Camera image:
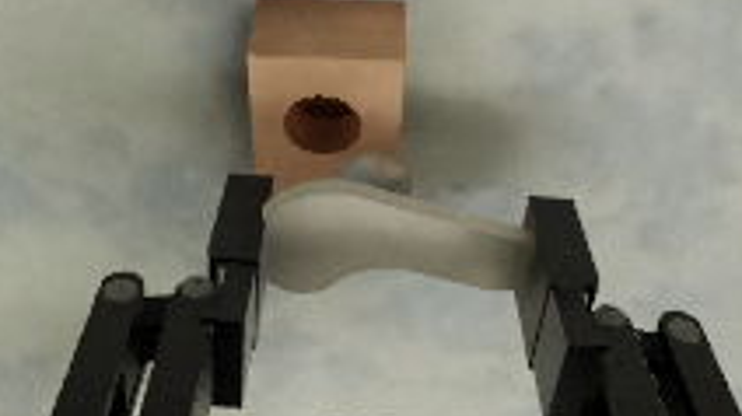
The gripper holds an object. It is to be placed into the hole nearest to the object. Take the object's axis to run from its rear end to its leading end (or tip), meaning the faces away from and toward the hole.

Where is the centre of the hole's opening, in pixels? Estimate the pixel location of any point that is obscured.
(322, 125)
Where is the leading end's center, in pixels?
(375, 169)
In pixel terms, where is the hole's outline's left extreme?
(282, 123)
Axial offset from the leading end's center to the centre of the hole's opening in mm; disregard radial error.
12.3 mm
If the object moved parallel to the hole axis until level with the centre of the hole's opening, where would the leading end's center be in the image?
(377, 120)
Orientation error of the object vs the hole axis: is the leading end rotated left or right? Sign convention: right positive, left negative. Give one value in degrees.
-1
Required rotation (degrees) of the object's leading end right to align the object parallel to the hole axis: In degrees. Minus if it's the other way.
1
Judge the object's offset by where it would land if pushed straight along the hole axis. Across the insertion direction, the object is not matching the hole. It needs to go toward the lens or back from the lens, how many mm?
Back from the lens, 2.2 mm.
